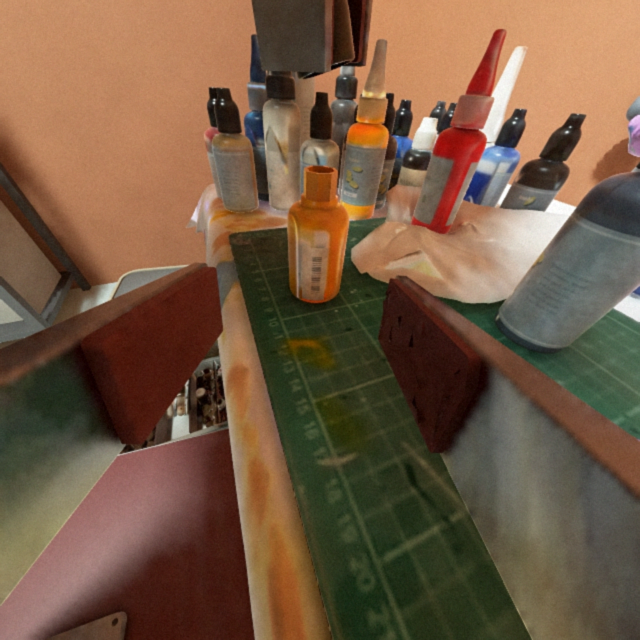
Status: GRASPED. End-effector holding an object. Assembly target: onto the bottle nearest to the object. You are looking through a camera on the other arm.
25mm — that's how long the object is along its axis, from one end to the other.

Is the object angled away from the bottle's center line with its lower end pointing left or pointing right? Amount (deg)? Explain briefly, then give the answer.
Lower end at x=326, y=70
10 mm back along its center line: x=318, y=25
If it were straight, that would be at x=328, y=23
The difference has a component of 10.1 px left
At about 3.29 px/mm, that's 10.1 / 3.29 = 3.1 mm
Its upper end leans asin(3.1 / 10) = 18° that way, so its lower end points right
Final answer: right, 18 degrees
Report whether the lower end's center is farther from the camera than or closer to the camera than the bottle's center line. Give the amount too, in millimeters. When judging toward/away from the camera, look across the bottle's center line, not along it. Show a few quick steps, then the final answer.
Lower end at x=326, y=70, bottle at x=321, y=169
Gap along the axis ≈ 30.2 mm
Pushed straight on, it lands at x=320, y=173
Its miss has a component of 3.7 px closer to the camera
Scale that way ≈ 0.61 px/mm
Offset = 3.7 / 0.61 = 6.1 mm
Final answer: closer, 6.1 mm
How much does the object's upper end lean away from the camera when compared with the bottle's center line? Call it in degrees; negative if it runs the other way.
2
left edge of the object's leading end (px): x=298, y=80
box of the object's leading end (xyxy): [298, 58, 355, 80]
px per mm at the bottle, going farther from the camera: 0.6
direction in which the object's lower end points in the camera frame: [0.25, 0.73, 0.64]
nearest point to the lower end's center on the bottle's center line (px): x=326, y=70
